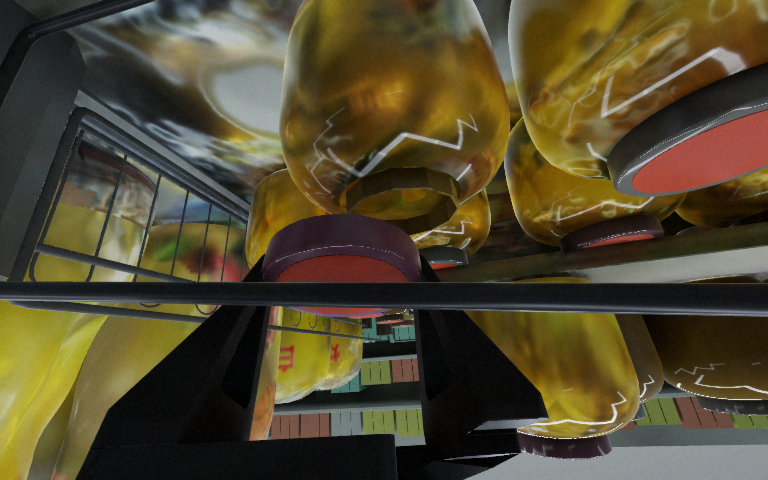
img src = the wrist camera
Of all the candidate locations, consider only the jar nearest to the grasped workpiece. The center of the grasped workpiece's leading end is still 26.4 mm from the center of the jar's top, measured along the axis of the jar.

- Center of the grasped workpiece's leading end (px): [345, 261]
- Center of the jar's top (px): [402, 216]
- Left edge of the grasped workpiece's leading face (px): [270, 266]
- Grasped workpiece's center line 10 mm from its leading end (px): [344, 280]
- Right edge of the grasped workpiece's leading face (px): [419, 257]
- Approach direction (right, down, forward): [-0.08, -0.93, 0.36]
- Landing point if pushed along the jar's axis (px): [343, 213]
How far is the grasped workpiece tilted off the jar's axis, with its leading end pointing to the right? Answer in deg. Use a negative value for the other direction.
+1
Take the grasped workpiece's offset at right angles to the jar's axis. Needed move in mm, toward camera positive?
-9.1 mm
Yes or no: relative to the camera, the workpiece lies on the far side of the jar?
No
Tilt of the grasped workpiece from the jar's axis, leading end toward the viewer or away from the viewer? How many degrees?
Away, 14°
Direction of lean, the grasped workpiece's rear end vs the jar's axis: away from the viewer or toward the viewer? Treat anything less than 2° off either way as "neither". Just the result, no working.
Toward
